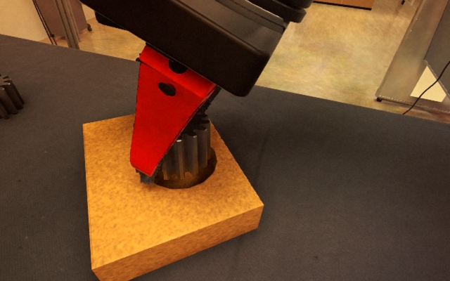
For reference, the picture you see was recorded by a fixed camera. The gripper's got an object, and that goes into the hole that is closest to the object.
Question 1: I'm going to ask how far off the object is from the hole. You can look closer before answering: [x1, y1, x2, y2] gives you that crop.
[70, 70, 240, 240]
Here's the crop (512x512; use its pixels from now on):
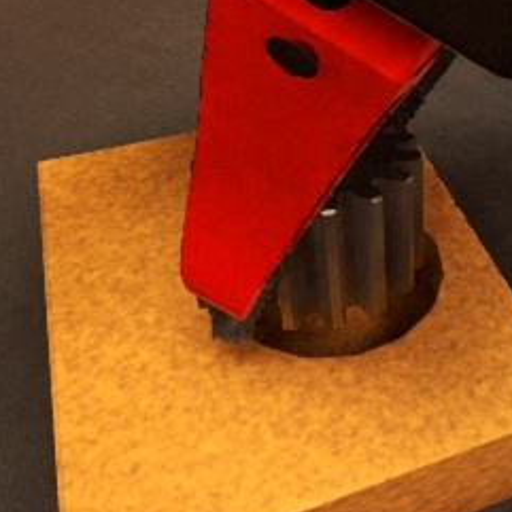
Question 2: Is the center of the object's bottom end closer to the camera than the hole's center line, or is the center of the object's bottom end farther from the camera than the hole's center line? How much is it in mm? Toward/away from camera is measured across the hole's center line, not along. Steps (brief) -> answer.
Lower end at (319, 262), hole at (333, 269)
Gap along the axis ≈ 4.3 mm
Pushed straight in, it lands at (320, 277)
Its miss has a component of 6.0 px closer to the camera
Scale that way ≈ 3.49 px/mm
Offset = 6.0 / 3.49 = 1.7 mm
=> closer, 1.7 mm
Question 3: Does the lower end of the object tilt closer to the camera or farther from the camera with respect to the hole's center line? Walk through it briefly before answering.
If it were straight, the object would be seen about 44° from end-on
It's seen about 54° from end-on
Its top leans 54 - 44 = 10° farther from the camera, so its lower end points closer to the camera
=> closer
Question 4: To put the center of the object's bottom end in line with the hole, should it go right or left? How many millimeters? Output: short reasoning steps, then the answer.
Lower end at (319, 262), hole at (333, 269)
Gap along the axis ≈ 4.3 mm
Pushed straight in, it lands at (320, 277)
Its miss has a component of 13.5 px left
Scale that way ≈ 4.89 px/mm
Offset = 13.5 / 4.89 = 2.8 mm
=> right, 2.8 mm
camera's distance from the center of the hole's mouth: 16.3 cm
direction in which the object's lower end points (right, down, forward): [-0.03, 0.85, 0.53]
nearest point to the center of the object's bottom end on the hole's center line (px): (332, 255)
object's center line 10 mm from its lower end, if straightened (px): (315, 227)
